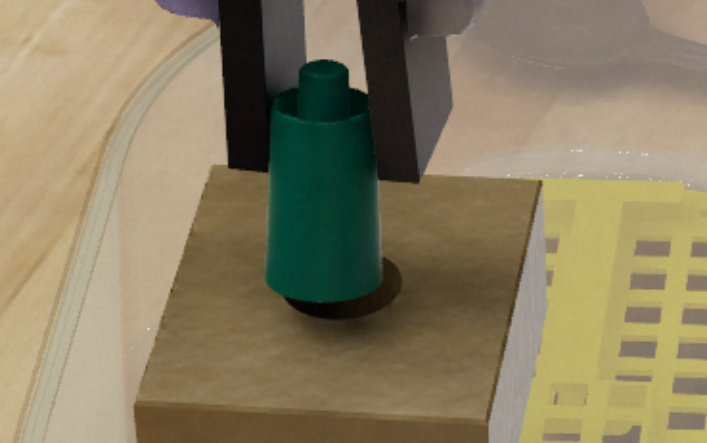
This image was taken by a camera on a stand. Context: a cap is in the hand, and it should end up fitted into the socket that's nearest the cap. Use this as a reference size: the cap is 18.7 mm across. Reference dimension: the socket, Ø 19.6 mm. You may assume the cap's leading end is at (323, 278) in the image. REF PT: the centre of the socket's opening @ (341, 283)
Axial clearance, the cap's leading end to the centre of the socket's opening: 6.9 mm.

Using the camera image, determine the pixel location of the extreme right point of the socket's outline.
(402, 279)
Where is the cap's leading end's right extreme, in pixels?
(382, 277)
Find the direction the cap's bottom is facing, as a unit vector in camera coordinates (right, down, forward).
[-0.01, 0.91, 0.42]
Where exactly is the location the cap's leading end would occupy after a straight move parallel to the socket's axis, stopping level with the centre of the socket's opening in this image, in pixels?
(326, 313)
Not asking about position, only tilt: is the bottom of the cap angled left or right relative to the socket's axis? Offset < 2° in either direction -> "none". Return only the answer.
Left
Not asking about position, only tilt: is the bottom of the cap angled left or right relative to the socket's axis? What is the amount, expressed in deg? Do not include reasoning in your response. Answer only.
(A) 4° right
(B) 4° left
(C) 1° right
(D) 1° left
B
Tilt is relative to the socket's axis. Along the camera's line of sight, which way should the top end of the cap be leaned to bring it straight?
Toward the camera
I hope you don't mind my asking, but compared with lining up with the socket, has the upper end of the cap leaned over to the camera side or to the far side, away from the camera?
Far side
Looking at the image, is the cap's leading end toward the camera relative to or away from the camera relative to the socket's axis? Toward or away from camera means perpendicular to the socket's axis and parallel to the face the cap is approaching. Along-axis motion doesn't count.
Toward
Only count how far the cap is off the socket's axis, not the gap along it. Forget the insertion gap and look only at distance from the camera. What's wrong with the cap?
Too close to the camera.
